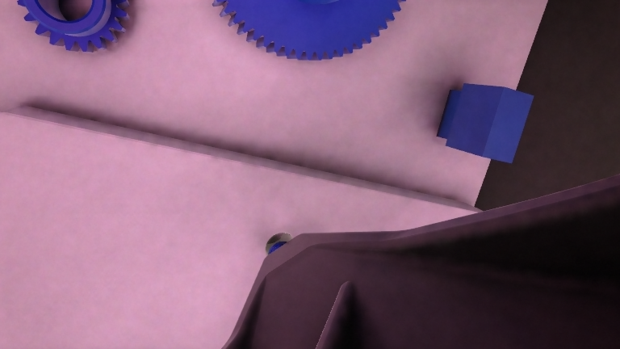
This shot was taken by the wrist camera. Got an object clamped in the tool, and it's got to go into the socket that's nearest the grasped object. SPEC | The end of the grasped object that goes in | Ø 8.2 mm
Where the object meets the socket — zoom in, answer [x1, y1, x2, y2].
[220, 180, 320, 280]
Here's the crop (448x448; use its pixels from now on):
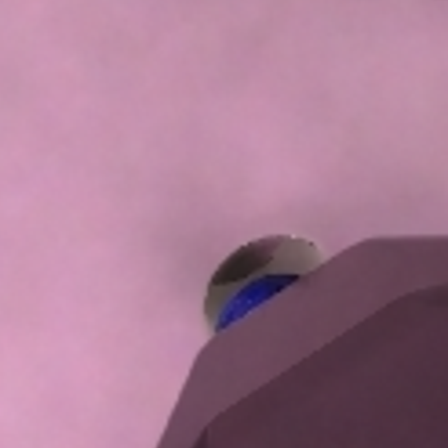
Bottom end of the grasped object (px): (278, 334)
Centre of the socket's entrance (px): (273, 302)
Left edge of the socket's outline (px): (205, 312)
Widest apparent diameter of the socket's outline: 139 px
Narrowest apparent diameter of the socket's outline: 120 px
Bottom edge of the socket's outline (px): (275, 364)
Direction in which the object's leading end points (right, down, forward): [-0.24, -0.14, 0.96]
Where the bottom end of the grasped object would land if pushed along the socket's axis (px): (248, 287)

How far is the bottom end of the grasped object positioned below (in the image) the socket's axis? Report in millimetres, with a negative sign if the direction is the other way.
-1.4
